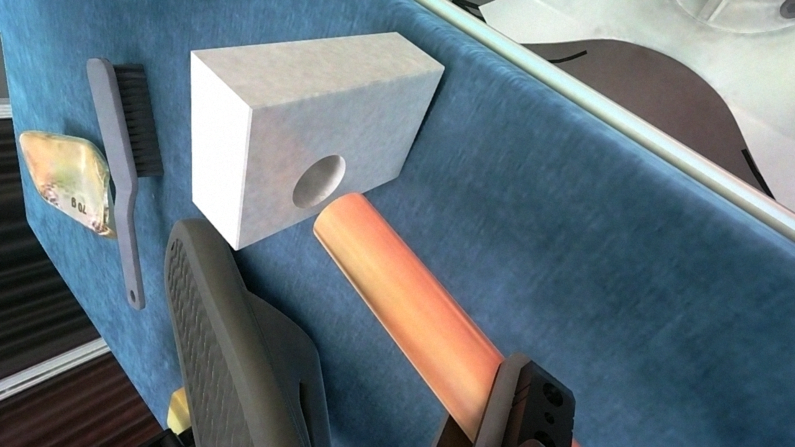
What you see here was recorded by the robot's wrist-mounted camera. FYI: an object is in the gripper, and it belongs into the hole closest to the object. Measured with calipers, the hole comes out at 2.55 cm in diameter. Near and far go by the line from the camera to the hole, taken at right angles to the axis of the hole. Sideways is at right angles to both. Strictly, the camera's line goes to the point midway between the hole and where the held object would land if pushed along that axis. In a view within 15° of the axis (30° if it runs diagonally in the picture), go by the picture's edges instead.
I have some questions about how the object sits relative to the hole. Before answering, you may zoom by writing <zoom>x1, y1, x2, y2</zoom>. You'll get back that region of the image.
<zoom>190, 107, 530, 447</zoom>
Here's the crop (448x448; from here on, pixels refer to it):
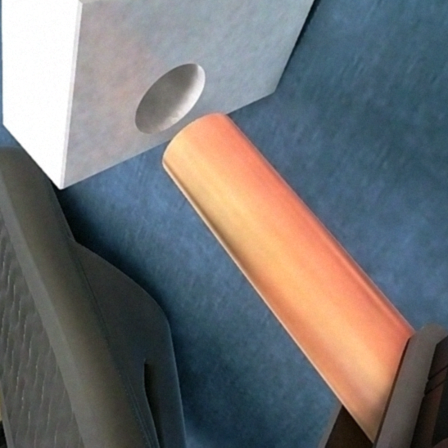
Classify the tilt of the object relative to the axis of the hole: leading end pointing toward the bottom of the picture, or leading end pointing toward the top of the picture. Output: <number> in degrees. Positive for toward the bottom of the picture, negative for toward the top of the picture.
-6
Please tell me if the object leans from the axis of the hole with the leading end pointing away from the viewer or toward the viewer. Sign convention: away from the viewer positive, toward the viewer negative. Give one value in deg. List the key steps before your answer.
If it were straight, the object would be seen about 65° from end-on
It's seen about 63° from end-on
Its tail end leans 65 - 63 = 2° toward the viewer, so its leading end points away from the viewer
=> 2
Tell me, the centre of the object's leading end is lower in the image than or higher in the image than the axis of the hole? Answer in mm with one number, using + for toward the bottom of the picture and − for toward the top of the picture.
3.8
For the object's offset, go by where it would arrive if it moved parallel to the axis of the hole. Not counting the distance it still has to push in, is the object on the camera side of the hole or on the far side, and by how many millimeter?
On the far side, 8.8 mm.
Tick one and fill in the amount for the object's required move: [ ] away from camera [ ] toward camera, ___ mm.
Toward camera, 8.8 mm
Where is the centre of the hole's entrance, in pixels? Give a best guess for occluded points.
(171, 99)
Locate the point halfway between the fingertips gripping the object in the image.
(411, 402)
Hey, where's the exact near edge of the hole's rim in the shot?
(154, 82)
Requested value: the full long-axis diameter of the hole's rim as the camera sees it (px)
89 px
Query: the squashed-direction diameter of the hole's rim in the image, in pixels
44 px
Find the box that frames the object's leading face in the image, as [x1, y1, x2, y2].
[161, 111, 229, 170]
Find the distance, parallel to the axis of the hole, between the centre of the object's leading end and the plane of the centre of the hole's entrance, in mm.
11.0 mm
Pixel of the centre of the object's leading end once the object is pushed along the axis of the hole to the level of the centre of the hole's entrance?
(172, 118)
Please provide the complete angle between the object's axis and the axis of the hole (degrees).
6°
